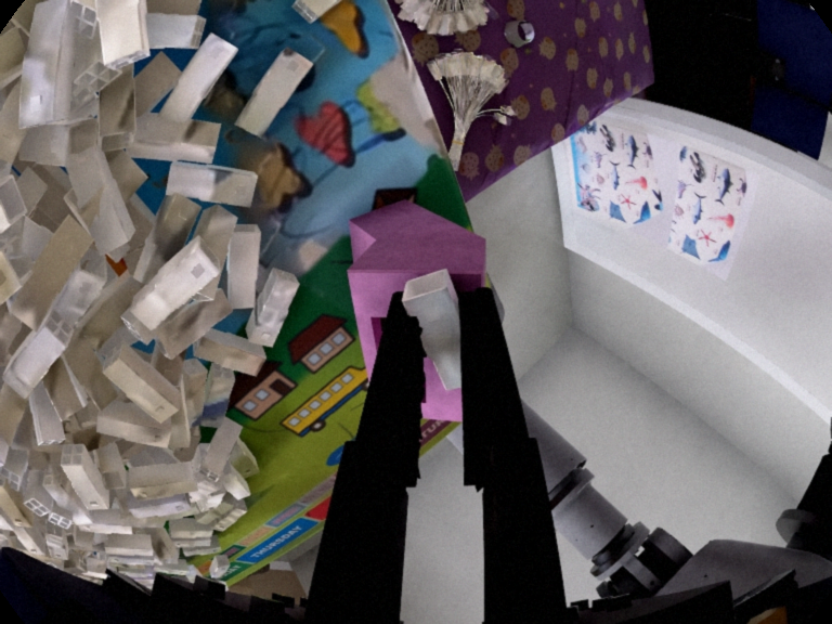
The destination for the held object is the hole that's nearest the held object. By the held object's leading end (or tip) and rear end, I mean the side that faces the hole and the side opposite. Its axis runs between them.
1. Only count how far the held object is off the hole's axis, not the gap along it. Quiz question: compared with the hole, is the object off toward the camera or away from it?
Toward it
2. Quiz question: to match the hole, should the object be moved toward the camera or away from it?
Away from it
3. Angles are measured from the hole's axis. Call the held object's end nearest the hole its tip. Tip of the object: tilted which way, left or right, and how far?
8° to the left
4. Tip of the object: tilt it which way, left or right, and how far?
8° to the right
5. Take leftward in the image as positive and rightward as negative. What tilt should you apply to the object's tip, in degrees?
-8°
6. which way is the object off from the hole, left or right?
right
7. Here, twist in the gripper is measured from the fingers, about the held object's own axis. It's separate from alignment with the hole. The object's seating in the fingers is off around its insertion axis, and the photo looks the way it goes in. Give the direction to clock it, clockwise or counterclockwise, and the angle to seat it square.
clockwise, 16°
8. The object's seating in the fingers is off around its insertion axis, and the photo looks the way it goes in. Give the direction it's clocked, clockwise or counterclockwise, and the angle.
counterclockwise, 16°
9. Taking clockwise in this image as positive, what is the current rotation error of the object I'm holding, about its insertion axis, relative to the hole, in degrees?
-17°
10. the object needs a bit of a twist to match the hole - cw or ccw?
cw
